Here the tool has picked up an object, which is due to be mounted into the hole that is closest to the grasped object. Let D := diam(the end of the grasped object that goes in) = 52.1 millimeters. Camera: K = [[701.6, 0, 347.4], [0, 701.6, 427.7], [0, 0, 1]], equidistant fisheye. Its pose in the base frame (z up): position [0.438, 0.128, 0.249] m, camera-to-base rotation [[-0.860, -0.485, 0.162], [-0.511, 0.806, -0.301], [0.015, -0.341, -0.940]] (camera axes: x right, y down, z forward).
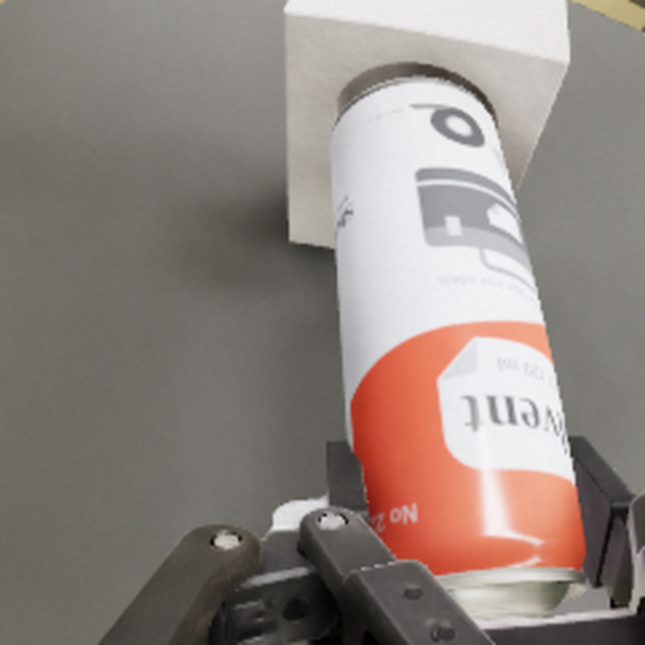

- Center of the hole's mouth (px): (415, 124)
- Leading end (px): (412, 138)
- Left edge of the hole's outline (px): (334, 112)
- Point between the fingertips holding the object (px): (453, 467)
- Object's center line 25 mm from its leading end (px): (421, 195)
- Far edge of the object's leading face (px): (404, 191)
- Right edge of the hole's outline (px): (496, 138)
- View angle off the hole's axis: 45°
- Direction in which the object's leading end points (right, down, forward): [-0.06, -0.91, 0.40]
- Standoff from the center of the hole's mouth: 9.3 mm
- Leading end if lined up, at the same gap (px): (412, 144)
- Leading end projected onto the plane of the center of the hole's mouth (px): (415, 118)
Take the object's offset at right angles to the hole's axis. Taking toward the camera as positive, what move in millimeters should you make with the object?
-2.7 mm
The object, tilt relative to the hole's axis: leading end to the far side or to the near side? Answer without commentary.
Far side
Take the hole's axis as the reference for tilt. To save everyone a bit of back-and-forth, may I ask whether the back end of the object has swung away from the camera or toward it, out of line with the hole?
Toward
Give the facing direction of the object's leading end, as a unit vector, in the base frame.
[0.56, -0.83, -0.07]
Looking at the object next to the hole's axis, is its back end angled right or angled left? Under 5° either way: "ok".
Right
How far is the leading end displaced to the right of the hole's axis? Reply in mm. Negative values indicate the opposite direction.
-0.4
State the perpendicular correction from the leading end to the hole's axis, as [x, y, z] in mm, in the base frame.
[-0.4, -0.1, -2.8]
